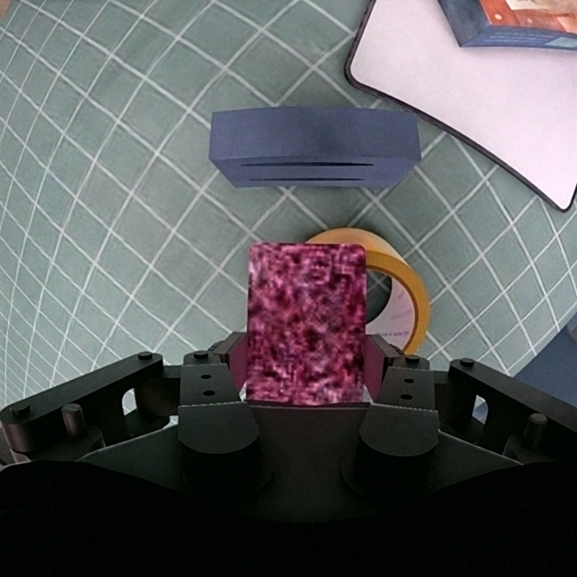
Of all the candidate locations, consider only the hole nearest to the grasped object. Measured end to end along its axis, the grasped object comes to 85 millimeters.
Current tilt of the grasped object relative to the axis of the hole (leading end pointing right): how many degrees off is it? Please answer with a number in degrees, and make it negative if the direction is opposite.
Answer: 1

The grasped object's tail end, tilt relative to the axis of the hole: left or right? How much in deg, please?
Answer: 1° left

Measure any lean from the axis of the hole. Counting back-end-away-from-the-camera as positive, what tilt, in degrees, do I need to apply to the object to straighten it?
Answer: 10 degrees
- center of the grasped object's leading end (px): (307, 243)
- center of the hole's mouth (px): (307, 179)
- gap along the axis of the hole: 32.4 mm
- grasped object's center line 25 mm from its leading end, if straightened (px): (307, 295)
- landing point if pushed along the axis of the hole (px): (307, 177)
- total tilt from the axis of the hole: 10°
